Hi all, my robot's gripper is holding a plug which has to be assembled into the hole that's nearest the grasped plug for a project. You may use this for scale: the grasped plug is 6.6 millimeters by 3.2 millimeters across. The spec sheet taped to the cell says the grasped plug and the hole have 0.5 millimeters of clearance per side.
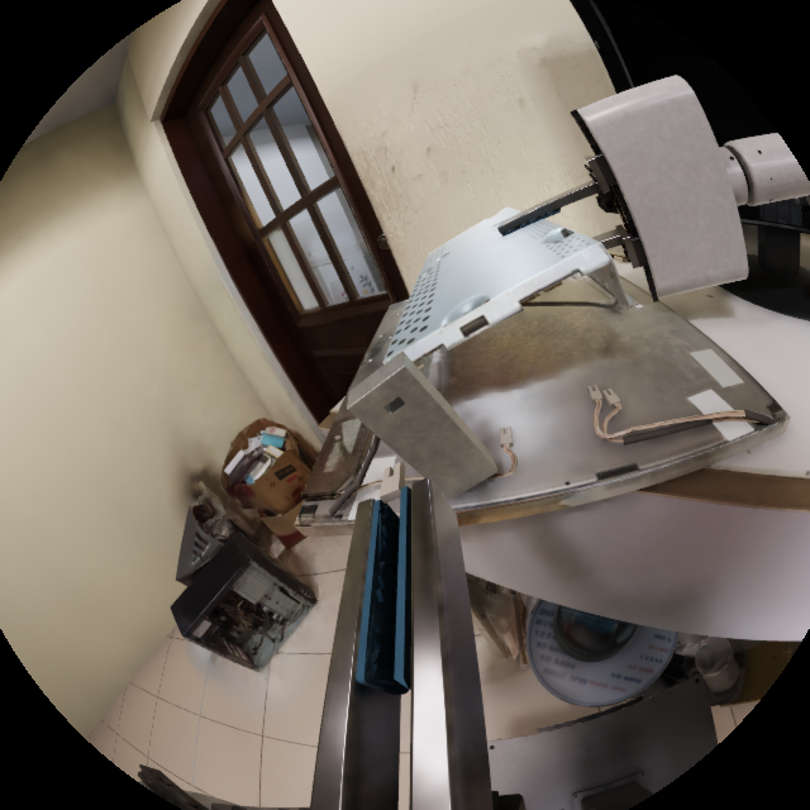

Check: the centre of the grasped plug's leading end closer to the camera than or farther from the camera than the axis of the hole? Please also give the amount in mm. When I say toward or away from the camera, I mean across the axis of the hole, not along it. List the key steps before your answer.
Leading end at (395, 468), hole at (394, 405)
Gap along the axis ≈ 28.0 mm
Pushed straight in, it lands at (392, 417)
Its miss has a component of 11.6 px farther from the camera
Scale that way ≈ 2.18 px/mm
Offset = 11.6 / 2.18 = 5.3 mm
Final answer: 5.3 mm farther

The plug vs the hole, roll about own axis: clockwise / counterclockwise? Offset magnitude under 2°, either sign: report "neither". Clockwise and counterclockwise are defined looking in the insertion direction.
Clockwise

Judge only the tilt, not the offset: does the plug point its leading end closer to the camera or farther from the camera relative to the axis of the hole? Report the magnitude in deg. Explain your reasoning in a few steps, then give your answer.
If it were straight, the plug would be seen about 44° from end-on
It's seen about 38° from end-on
Its tail end leans 44 - 38 = 6° closer to the camera, so its leading end points farther from the camera
Final answer: 6° farther
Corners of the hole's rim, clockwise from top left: (383, 407), (398, 396), (405, 403), (390, 414)
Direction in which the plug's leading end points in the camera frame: [0.05, -0.44, 0.90]
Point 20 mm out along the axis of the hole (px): (396, 439)
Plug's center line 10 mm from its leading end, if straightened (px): (396, 492)
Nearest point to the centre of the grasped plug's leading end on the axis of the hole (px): (397, 455)
